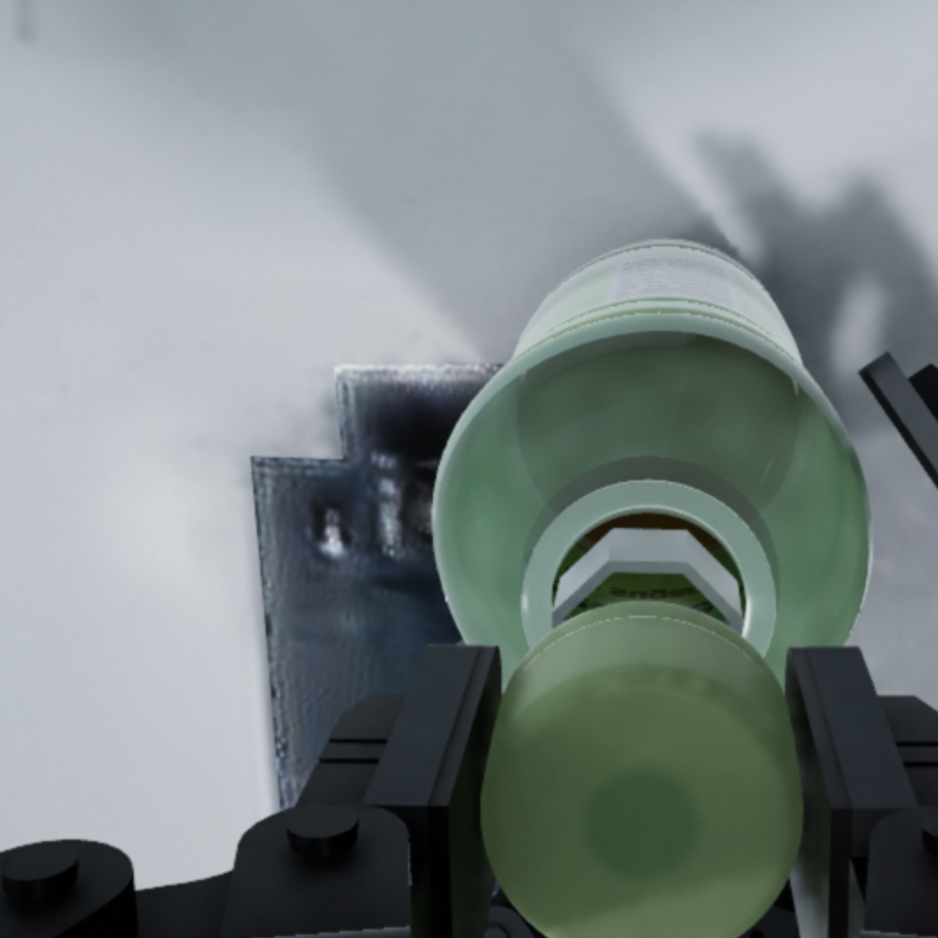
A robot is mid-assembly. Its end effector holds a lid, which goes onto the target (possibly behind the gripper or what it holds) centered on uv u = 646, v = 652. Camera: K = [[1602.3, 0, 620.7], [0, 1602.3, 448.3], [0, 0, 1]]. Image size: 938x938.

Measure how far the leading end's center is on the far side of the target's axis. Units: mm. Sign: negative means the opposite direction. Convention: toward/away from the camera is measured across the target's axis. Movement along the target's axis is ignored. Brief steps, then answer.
Leading end at x=643, y=743, target at x=646, y=652
Gap along the axis ≈ 31.2 mm
Pushed straight on, it lands at x=648, y=640
Its miss has a component of 12.4 px towards the camera
Scale that way ≈ 8.15 px/mm
Offset = 12.4 / 8.15 = 1.5 mm
Answer: -1.5
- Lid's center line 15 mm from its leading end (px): x=641, y=810
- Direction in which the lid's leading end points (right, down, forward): [0.03, -0.22, 0.98]
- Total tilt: 1°
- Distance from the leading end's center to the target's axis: 1.5 mm
